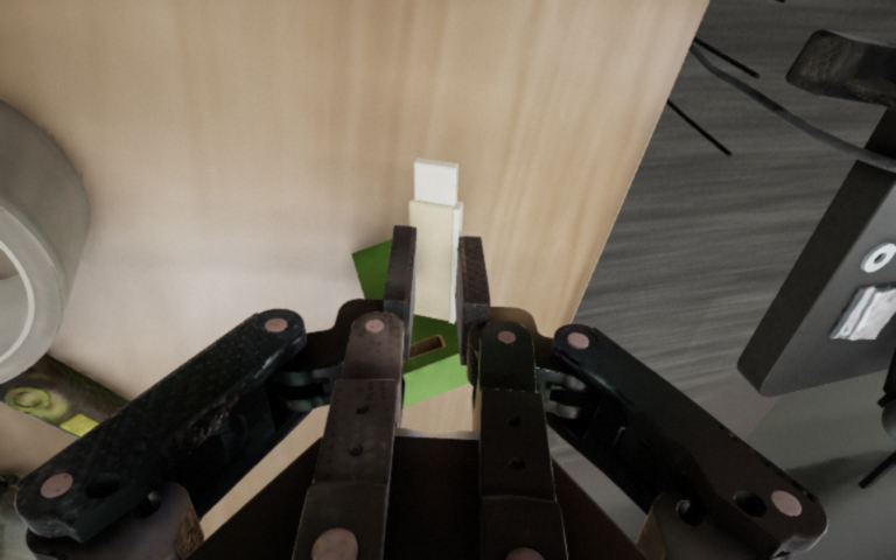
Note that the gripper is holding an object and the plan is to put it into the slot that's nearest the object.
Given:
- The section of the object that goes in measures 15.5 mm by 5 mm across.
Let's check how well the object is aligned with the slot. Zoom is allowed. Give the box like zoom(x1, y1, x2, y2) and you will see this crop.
zoom(300, 170, 560, 430)
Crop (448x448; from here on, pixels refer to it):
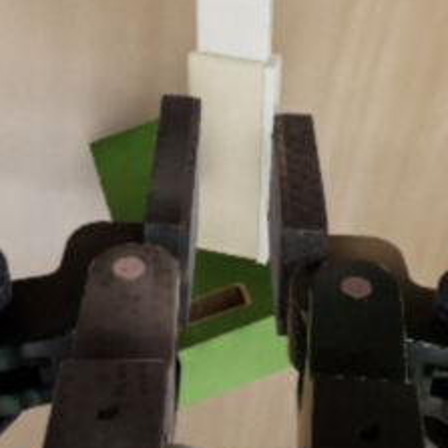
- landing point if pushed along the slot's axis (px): (249, 307)

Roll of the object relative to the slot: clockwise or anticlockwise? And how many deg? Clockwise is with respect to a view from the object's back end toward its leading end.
clockwise, 32 degrees

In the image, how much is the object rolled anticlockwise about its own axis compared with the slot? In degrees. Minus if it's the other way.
-32

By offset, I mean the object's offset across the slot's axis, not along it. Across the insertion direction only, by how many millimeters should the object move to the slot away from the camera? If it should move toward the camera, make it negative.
+4.0 mm

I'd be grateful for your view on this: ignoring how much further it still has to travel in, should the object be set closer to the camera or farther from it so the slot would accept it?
farther

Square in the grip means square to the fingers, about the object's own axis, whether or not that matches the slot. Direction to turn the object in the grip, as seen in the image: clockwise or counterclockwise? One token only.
counterclockwise

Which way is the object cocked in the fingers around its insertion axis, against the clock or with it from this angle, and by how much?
With the clock, 15°
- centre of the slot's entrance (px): (206, 307)
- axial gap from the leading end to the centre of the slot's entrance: 18.4 mm

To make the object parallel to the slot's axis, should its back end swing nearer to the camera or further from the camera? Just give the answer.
nearer

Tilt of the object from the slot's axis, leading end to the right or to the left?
left

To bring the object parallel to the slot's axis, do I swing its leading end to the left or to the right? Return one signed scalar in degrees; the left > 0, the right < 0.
-13
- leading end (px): (230, 249)

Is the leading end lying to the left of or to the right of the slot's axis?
right

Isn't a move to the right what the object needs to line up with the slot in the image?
No
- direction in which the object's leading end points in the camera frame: [-0.02, 0.78, 0.62]
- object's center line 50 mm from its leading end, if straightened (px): (165, 39)
